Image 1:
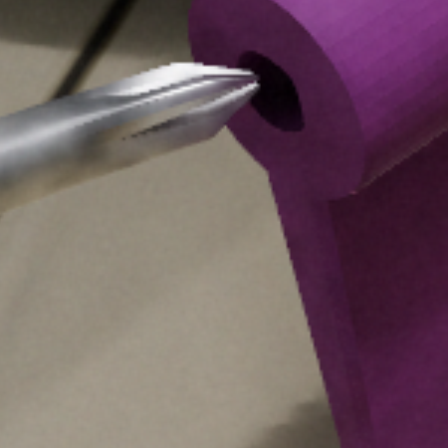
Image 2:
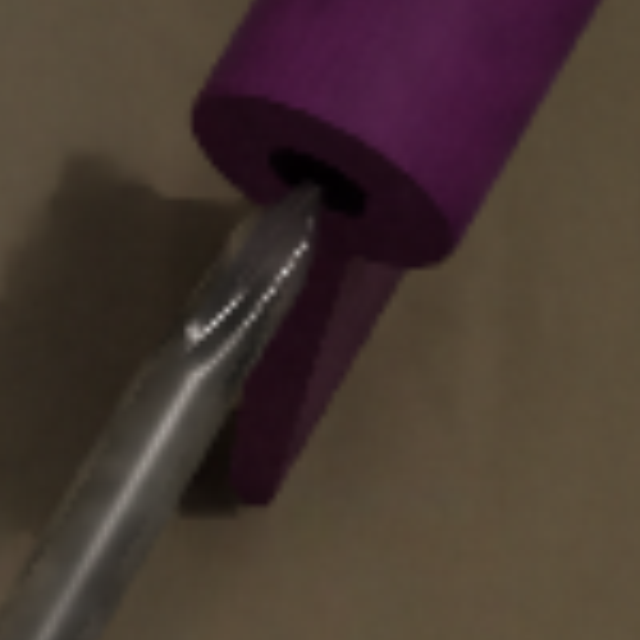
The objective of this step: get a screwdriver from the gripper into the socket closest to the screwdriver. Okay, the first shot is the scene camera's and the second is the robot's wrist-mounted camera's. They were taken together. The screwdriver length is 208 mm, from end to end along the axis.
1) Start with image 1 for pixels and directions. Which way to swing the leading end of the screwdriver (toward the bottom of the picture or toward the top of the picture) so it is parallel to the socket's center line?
up
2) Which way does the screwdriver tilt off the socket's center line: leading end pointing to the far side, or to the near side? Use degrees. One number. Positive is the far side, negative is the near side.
11
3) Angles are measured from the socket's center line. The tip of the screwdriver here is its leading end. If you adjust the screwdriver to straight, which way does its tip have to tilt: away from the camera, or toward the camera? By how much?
Toward the camera, 11 degrees
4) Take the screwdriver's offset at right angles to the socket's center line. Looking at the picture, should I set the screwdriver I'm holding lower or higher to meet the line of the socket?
lower
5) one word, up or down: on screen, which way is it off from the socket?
up
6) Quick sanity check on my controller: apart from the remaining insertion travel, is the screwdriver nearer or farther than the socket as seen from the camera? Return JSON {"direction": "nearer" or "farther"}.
{"direction": "nearer"}
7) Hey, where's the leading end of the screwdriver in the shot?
(252, 80)
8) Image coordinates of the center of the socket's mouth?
(270, 92)
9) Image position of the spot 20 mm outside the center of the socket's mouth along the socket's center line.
(31, 246)
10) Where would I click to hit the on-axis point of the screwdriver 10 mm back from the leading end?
(132, 123)
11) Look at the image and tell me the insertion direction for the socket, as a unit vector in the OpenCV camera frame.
[0.83, -0.50, 0.25]
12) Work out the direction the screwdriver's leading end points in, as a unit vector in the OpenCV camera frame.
[0.87, -0.29, 0.39]
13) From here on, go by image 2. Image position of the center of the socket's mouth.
(320, 182)
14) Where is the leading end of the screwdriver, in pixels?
(312, 188)
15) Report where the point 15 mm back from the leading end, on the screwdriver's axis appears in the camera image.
(196, 387)
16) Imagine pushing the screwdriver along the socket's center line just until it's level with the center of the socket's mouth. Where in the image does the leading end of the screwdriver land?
(322, 171)
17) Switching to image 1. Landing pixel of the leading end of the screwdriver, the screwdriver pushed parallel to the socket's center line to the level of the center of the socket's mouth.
(265, 72)
